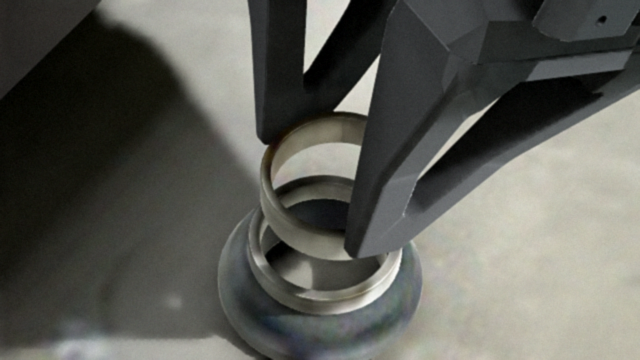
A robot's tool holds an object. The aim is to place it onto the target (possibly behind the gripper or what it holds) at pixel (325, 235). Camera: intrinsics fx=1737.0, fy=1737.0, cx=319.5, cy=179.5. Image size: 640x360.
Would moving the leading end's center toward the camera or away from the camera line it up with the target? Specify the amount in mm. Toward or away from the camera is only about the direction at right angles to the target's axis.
toward, 1.4 mm
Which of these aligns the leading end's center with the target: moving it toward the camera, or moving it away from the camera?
toward
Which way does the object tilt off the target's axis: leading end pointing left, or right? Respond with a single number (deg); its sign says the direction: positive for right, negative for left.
0
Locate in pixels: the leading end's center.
[338, 196]
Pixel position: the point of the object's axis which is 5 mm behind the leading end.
[338, 183]
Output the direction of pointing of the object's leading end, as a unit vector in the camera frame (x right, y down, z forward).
[-0.02, 0.59, 0.80]
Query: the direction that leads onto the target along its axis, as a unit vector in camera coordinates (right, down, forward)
[-0.02, 0.60, 0.80]
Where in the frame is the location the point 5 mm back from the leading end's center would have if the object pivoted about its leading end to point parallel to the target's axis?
[338, 182]
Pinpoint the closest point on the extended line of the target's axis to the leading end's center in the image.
[326, 201]
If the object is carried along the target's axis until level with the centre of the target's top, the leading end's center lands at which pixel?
[336, 231]
